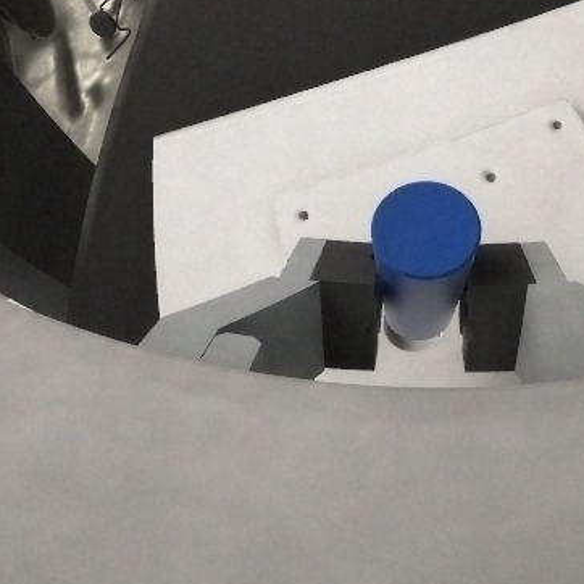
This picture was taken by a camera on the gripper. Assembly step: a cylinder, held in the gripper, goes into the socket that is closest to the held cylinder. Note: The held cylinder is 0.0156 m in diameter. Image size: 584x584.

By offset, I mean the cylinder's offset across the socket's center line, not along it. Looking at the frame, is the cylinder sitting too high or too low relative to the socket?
Too low
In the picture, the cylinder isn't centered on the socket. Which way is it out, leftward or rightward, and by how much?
Rightward, 4 mm
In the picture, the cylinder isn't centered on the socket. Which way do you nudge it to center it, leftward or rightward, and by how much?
Leftward, 4 mm
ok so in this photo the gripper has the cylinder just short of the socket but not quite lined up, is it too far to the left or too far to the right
too far to the right
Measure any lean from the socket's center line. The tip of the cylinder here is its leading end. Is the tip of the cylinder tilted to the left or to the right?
The tip is tilted to the left.
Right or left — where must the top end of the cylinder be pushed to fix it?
It must be pushed to the left.
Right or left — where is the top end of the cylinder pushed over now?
It is pushed over to the right.
